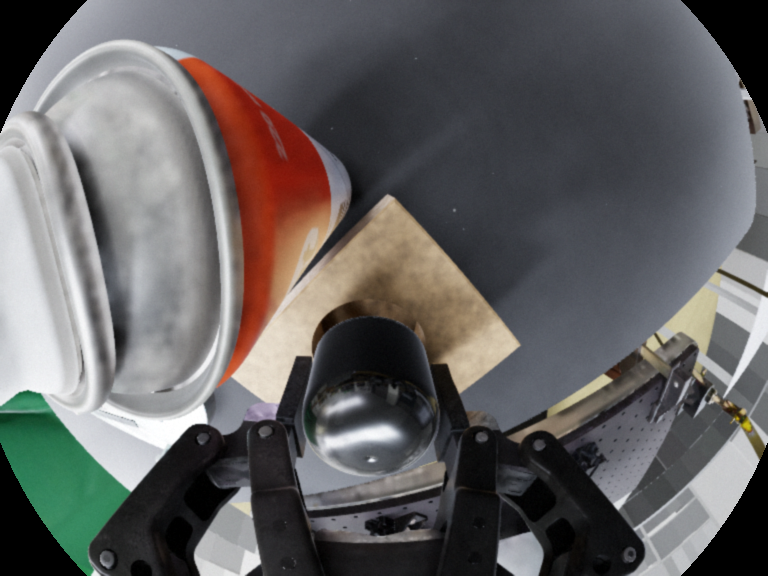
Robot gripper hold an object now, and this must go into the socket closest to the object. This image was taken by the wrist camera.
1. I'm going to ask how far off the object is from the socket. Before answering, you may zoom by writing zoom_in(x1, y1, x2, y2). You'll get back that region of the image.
zoom_in(270, 210, 570, 510)
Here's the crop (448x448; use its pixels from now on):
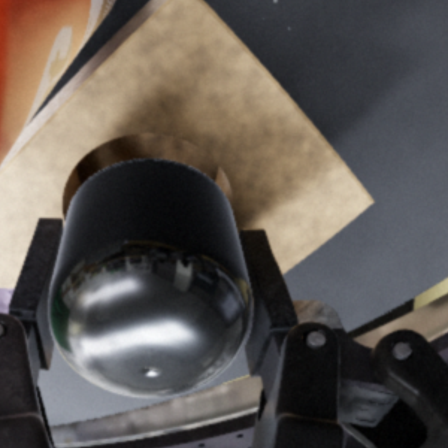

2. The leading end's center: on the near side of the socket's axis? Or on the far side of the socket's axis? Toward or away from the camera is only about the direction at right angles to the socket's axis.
Far side

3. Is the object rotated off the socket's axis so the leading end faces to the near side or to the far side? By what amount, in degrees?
Near side, 1°

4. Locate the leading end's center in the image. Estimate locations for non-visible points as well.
[150, 231]

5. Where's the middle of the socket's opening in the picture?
[147, 212]

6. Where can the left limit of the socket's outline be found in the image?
[62, 211]

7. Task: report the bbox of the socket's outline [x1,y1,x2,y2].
[62, 133, 233, 275]

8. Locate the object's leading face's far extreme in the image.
[151, 290]

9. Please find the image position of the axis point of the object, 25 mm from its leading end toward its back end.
[150, 288]

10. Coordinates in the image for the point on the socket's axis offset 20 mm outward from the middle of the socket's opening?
[148, 251]

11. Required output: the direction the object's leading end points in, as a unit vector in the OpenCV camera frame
[-0.04, -0.38, 0.92]

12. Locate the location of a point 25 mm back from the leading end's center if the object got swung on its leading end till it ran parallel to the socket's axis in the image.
[151, 286]

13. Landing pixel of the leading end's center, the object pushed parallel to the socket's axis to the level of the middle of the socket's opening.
[150, 222]
